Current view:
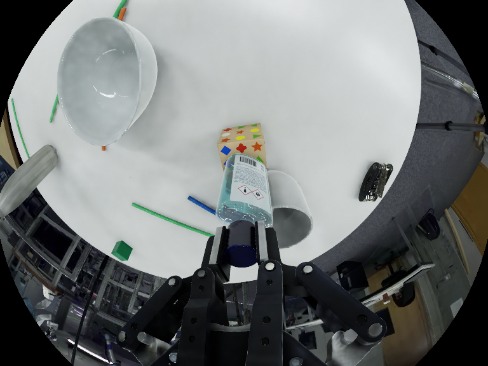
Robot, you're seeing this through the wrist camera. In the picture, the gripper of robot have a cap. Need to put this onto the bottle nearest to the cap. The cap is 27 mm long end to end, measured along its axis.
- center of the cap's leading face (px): (242, 231)
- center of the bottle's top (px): (245, 224)
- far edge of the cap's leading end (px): (241, 242)
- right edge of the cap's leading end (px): (257, 231)
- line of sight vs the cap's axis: 42.4°
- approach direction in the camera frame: [0.03, -0.60, 0.80]
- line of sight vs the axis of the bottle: 51.1°
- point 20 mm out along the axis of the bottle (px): (244, 246)
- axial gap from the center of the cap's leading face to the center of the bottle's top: 6 mm
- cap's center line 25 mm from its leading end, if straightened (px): (240, 259)
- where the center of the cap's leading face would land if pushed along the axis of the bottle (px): (242, 225)

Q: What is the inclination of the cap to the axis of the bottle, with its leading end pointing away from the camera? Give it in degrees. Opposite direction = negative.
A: 10.9

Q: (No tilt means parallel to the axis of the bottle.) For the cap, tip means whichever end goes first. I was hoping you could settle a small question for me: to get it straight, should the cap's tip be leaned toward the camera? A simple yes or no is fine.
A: Yes

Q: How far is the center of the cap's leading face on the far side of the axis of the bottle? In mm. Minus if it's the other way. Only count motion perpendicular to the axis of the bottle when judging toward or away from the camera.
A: 0
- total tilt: 10.9°
